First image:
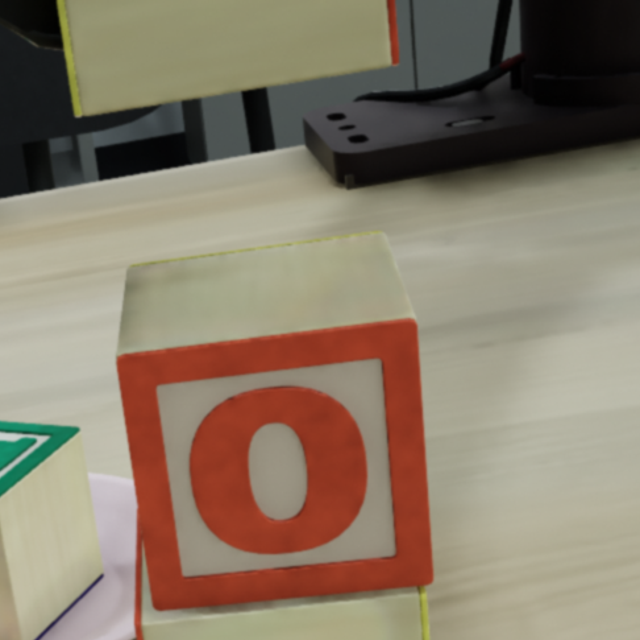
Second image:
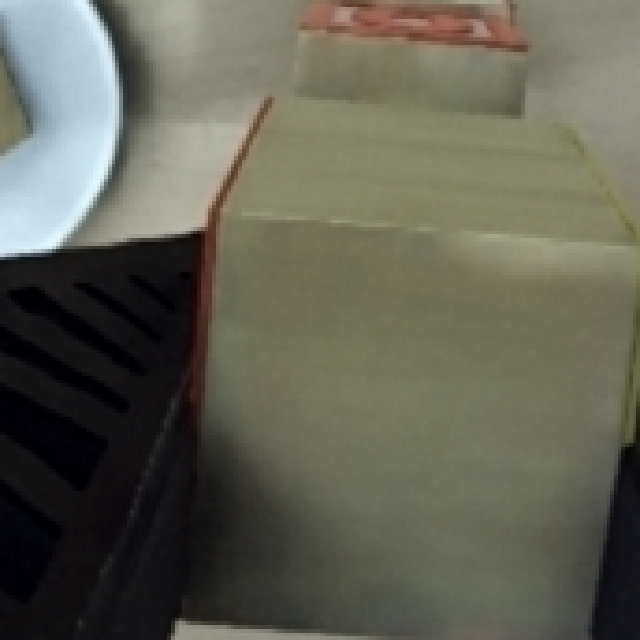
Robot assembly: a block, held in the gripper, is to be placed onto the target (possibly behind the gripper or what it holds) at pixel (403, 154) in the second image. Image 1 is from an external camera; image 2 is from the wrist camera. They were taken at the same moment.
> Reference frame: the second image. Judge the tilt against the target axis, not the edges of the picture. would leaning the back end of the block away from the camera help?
no

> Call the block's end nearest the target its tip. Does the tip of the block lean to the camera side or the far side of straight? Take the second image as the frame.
It leans to the camera side, by 3°.

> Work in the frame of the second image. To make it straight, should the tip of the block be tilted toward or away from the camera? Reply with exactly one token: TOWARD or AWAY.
AWAY

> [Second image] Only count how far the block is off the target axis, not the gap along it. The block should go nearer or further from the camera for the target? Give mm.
Nearer, 3.2 mm.
